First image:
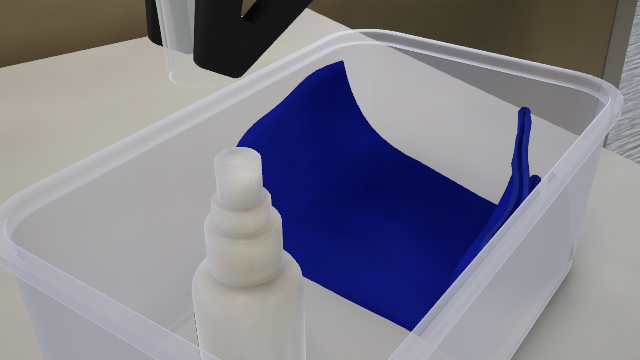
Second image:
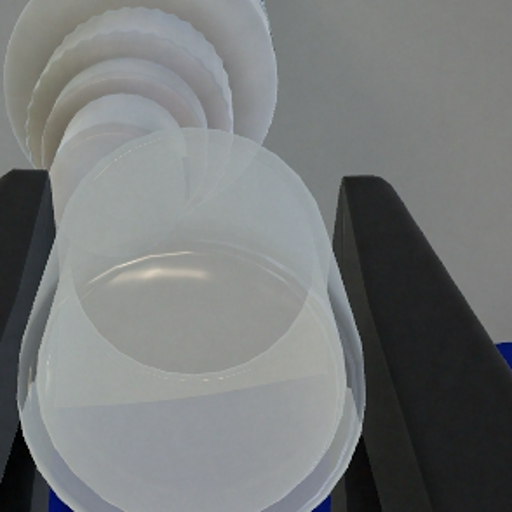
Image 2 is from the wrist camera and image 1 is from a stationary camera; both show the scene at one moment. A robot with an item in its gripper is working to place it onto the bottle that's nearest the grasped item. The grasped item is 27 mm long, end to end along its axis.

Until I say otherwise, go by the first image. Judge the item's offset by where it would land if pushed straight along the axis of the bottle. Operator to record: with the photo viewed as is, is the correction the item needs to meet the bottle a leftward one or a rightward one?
Rightward

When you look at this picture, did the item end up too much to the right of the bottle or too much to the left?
left

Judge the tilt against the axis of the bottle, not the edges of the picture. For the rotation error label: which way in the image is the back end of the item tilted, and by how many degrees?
Left, 2°

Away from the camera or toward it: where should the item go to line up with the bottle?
Toward it

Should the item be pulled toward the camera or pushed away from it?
pulled

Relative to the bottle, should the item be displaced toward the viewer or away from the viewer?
Toward the viewer
